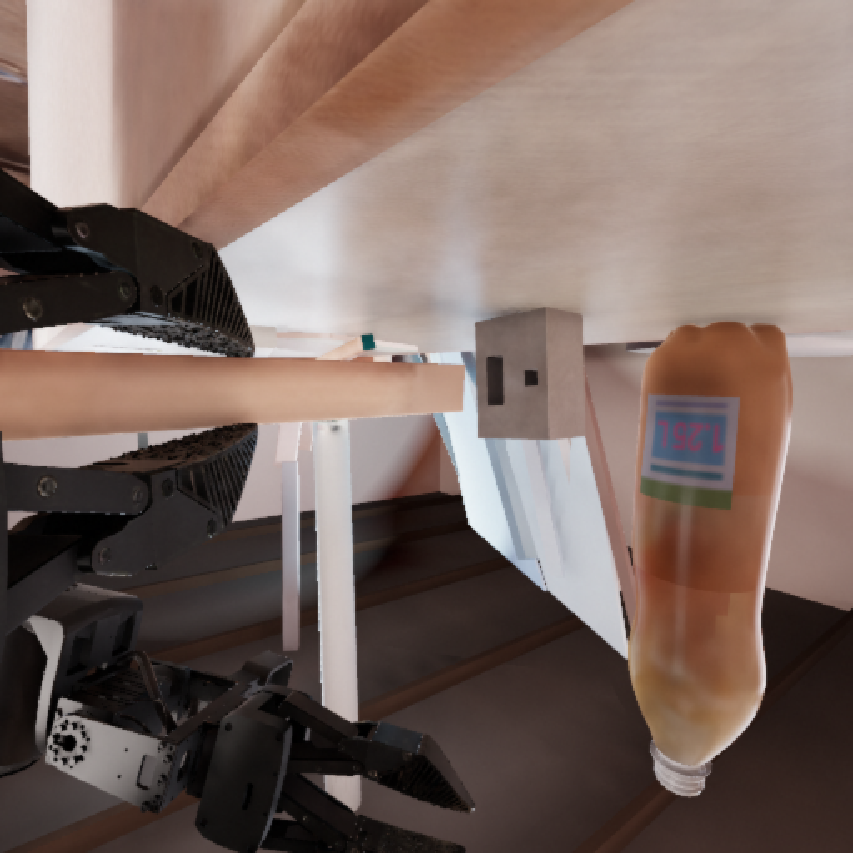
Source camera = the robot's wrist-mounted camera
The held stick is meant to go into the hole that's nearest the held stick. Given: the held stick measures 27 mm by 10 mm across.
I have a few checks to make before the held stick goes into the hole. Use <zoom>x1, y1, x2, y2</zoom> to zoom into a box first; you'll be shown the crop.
<zoom>250, 260, 540, 550</zoom>
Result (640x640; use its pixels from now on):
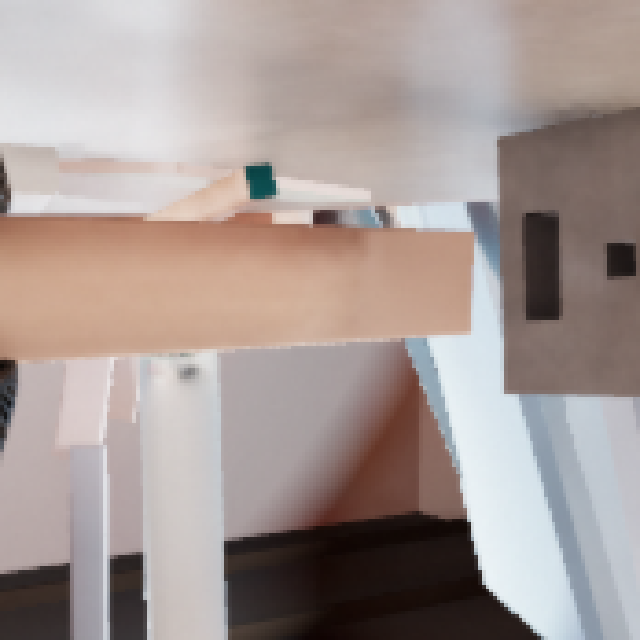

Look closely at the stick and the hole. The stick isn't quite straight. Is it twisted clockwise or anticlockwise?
clockwise

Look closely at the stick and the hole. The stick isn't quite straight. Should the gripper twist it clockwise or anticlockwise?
anticlockwise

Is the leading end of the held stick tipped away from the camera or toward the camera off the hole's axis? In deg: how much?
5 degrees away

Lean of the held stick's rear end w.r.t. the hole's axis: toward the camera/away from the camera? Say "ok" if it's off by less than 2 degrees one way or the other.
toward

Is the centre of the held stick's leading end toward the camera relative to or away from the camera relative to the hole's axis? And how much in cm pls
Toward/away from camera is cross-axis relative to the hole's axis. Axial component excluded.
0.05 cm toward

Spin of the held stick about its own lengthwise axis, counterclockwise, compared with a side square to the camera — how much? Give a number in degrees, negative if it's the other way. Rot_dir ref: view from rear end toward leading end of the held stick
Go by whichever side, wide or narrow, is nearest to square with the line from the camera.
-4

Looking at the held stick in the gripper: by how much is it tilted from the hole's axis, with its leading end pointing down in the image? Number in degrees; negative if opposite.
-1

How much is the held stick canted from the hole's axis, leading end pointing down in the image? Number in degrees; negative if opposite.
-1
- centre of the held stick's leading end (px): (458, 281)
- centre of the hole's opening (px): (541, 266)
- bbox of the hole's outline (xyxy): [522, 209, 561, 321]
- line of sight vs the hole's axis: 42 degrees
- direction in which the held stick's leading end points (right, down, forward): [0.71, -0.07, 0.70]
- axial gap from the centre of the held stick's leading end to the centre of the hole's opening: 3.25 cm
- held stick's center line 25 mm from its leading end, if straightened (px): (385, 281)
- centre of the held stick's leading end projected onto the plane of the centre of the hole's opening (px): (542, 282)
